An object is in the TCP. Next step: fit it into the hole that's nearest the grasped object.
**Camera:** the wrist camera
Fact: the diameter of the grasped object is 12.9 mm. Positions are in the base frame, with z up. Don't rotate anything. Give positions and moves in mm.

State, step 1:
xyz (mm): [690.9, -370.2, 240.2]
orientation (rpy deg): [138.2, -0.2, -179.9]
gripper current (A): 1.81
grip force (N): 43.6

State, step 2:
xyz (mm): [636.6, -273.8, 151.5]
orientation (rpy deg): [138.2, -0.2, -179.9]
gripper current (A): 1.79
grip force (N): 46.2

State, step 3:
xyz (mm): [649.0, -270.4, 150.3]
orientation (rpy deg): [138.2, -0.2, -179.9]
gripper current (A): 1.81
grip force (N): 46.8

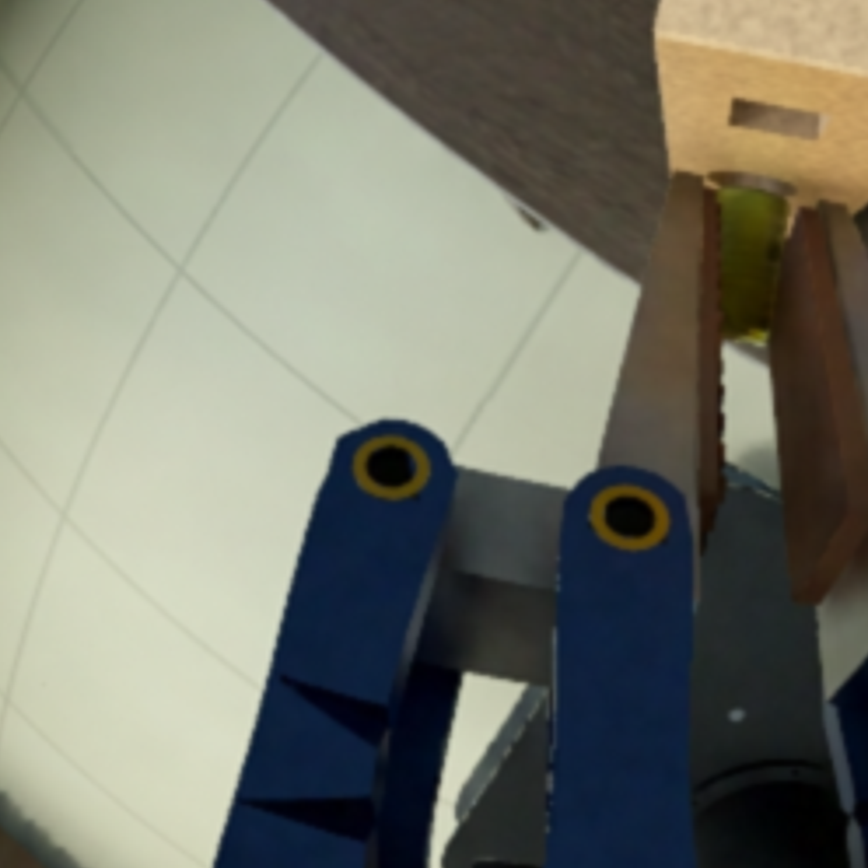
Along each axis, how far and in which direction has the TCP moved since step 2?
[12.4, 3.4, -1.2]
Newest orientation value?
[138.2, -0.2, -179.9]
